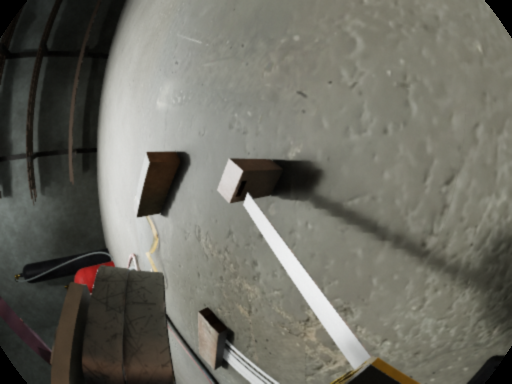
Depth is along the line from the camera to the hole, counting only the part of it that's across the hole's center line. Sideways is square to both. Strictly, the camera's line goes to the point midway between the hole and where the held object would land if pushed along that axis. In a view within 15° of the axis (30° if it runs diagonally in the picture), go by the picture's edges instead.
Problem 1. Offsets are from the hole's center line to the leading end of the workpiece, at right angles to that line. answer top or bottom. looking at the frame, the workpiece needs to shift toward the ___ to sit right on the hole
top
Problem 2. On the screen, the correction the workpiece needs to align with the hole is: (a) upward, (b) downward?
(a) upward
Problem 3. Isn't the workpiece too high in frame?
No
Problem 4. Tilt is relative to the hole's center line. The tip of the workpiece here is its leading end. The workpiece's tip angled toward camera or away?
away
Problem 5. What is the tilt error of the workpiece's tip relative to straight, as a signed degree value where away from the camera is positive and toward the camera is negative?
+24°
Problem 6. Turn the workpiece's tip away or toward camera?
toward
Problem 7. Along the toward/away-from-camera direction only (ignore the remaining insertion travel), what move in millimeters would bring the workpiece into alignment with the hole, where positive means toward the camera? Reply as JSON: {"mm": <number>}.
{"mm": 5.7}
